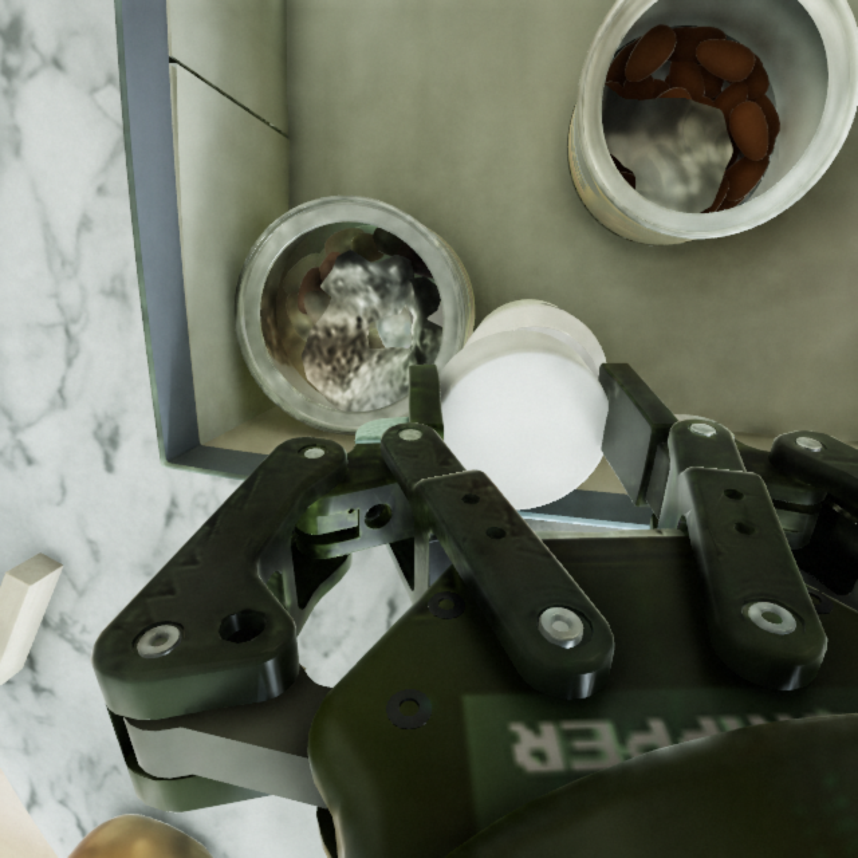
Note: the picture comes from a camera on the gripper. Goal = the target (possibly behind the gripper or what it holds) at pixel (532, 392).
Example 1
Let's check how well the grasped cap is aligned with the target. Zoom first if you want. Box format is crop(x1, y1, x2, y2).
crop(350, 280, 620, 550)
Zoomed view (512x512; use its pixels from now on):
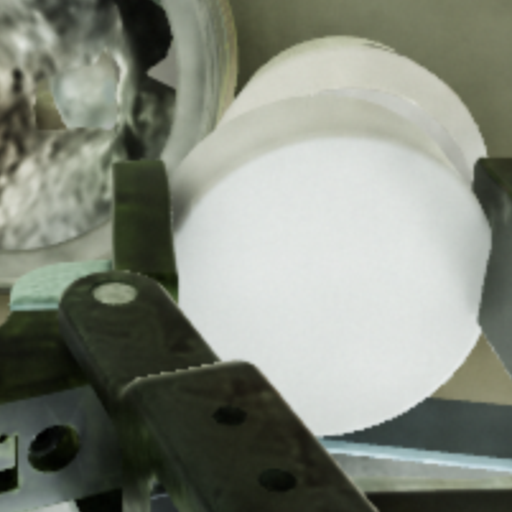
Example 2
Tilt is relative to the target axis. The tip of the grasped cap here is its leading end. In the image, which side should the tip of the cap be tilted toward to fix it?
Right
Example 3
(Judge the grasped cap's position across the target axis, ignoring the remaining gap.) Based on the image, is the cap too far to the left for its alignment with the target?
Yes
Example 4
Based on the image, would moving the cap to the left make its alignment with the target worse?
Yes
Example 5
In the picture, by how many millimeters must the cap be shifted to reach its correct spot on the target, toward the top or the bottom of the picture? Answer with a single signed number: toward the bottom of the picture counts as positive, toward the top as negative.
-1.8 mm
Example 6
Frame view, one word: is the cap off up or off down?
down
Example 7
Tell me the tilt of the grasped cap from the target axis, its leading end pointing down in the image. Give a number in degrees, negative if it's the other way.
-14
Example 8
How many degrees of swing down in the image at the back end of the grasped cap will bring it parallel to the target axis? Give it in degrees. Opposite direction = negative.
-14
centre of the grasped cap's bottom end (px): (307, 247)
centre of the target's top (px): (347, 214)
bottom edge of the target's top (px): (342, 336)
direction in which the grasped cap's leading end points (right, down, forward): [-0.05, -0.45, 0.89]
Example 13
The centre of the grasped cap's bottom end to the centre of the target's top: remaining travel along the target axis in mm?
Hard to tell from nearly end-on: about 10 to 31 mm. A look from the side would help.
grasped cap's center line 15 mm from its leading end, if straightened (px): (307, 269)
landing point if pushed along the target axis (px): (307, 223)
